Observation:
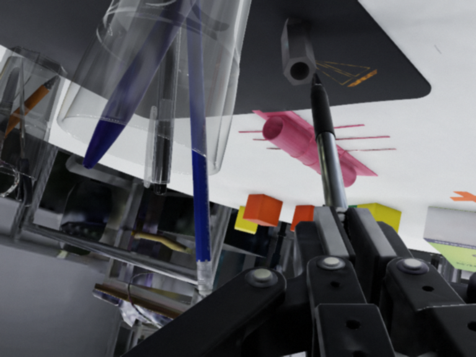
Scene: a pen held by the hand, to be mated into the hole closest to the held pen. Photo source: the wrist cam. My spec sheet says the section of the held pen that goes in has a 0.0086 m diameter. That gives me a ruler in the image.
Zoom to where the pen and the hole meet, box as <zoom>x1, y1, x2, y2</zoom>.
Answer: <zoom>270, 30, 370, 130</zoom>
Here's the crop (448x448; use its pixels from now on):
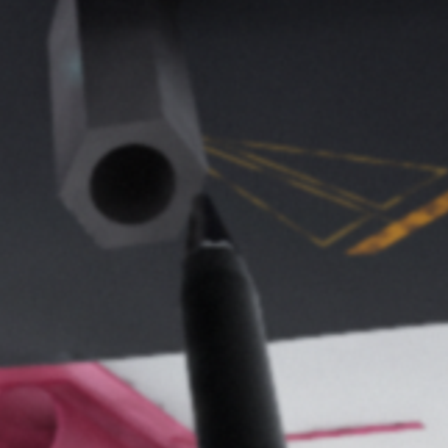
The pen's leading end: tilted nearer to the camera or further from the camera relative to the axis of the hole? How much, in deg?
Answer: nearer, 0.7°
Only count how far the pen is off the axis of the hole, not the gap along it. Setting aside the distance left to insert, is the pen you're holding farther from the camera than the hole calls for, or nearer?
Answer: Farther
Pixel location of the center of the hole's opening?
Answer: [132, 185]
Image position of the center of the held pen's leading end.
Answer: [201, 201]
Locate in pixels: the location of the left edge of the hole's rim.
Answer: [89, 193]
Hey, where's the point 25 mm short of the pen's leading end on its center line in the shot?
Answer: [216, 292]
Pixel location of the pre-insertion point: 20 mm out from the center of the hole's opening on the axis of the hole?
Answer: [141, 253]
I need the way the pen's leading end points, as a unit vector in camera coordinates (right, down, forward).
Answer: [0.06, -0.58, 0.81]
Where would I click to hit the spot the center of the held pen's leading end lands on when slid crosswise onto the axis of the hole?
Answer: [133, 190]
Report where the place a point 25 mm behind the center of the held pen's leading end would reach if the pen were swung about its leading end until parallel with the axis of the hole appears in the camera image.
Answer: [218, 289]
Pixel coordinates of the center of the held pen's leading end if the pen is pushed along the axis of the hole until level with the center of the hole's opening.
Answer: [199, 195]
